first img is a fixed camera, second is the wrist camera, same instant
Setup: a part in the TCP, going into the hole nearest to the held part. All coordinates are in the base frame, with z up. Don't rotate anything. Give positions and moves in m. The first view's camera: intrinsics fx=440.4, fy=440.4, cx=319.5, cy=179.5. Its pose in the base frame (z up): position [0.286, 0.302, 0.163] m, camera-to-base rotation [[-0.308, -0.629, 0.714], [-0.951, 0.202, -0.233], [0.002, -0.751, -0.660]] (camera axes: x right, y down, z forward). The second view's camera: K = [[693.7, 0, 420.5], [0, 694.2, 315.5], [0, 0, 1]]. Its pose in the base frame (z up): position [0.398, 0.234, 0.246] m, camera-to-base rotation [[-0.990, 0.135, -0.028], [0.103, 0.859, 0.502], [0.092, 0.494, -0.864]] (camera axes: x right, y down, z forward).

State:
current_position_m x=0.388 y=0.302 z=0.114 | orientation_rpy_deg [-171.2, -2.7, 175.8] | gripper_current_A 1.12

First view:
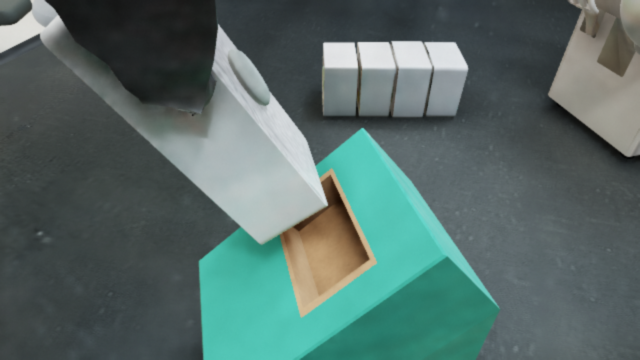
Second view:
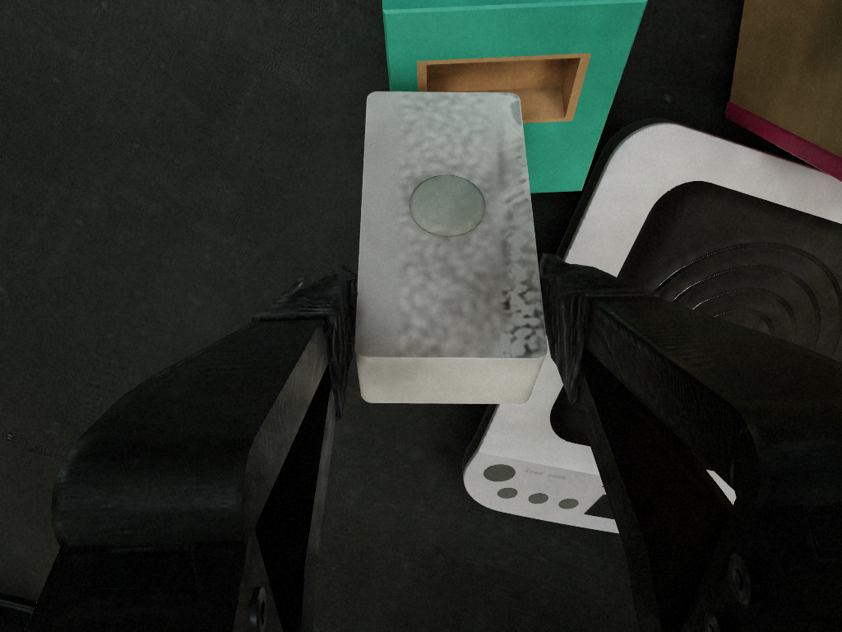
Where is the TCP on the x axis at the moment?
0.388 m
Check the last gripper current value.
1.12 A
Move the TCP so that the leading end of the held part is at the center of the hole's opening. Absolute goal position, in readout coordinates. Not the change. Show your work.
Now at x=0.388 y=0.302 z=0.114
Move by x=-0.016 y=-0.005 z=-0.005
x: 0.388 - 0.016 = 0.372
y: 0.302 - 0.005 = 0.297
z: 0.114 - 0.005 = 0.109
Answer: x=0.372 y=0.297 z=0.109
